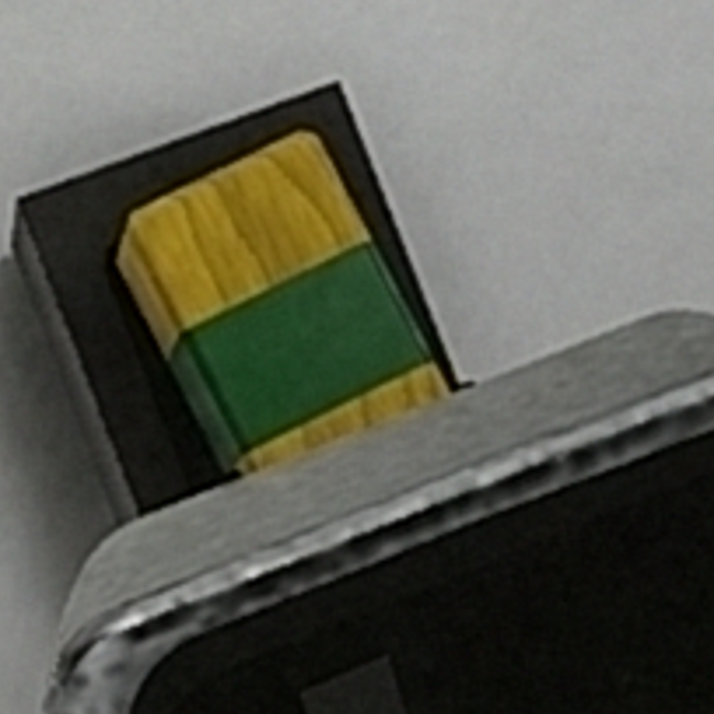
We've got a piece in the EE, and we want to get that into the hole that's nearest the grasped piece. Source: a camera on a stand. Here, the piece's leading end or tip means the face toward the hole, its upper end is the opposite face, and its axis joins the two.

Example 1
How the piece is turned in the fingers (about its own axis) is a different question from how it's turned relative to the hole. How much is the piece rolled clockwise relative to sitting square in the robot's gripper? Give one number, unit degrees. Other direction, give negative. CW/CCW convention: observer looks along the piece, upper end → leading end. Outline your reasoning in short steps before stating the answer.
Across its leading end, its midline runs from (202, 207) to (377, 547)
Square in the fingers, that would run from (220, 199) to (358, 555)
So it's rolled about 6° anticlockwise
Answer: -6

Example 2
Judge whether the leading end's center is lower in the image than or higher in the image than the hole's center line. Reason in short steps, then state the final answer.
Leading end at (289, 376), hole at (266, 393)
Gap along the axis ≈ 1.2 mm
Pushed straight in, it lands at (288, 378)
Its miss has a component of 15.1 px toward the top of the picture
Scale that way ≈ 8.24 px/mm
Offset = 15.1 / 8.24 = 1.8 mm
Answer: higher

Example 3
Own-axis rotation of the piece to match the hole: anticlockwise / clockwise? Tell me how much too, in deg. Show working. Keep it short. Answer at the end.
Across its leading end, its midline runs from (202, 207) to (377, 547)
Matched to the hole, that would run from (220, 199) to (359, 555)
So it's rolled about 6° anticlockwise
Answer: 6° clockwise

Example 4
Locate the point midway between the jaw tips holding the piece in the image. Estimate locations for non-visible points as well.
(351, 458)

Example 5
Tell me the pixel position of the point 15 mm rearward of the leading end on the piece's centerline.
(301, 355)

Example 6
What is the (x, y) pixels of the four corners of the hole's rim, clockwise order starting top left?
(96, 249), (295, 176), (437, 536), (236, 612)

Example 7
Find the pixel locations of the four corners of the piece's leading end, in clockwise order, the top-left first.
(109, 252), (294, 162), (469, 500), (284, 593)

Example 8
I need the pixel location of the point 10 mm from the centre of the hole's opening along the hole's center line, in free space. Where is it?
(273, 379)

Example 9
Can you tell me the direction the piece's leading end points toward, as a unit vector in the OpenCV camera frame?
[-0.08, 0.13, 0.99]
